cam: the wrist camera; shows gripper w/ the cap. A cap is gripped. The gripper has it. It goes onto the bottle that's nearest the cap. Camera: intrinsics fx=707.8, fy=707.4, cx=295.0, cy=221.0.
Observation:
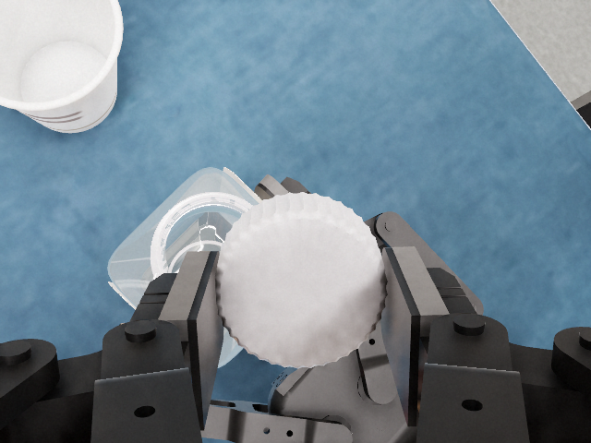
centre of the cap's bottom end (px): [299, 268]
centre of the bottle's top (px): [215, 250]
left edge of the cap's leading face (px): [217, 264]
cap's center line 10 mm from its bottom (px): [300, 287]
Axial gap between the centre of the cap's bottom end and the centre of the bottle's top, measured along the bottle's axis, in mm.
Unclear from nearly end-on: roughly 26 to 47 mm. A side view would help.
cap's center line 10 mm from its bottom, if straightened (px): [306, 265]
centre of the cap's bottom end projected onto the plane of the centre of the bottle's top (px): [281, 277]
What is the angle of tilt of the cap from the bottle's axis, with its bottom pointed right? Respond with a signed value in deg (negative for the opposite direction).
6
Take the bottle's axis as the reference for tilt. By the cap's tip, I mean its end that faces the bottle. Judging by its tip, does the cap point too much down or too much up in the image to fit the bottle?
up
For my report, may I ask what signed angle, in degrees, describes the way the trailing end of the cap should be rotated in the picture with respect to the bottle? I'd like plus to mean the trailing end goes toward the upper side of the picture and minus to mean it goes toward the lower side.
+26°
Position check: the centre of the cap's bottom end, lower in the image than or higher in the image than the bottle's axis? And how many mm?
lower, 7.4 mm
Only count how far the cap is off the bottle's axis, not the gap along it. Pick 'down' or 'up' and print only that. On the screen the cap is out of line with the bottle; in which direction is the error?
down
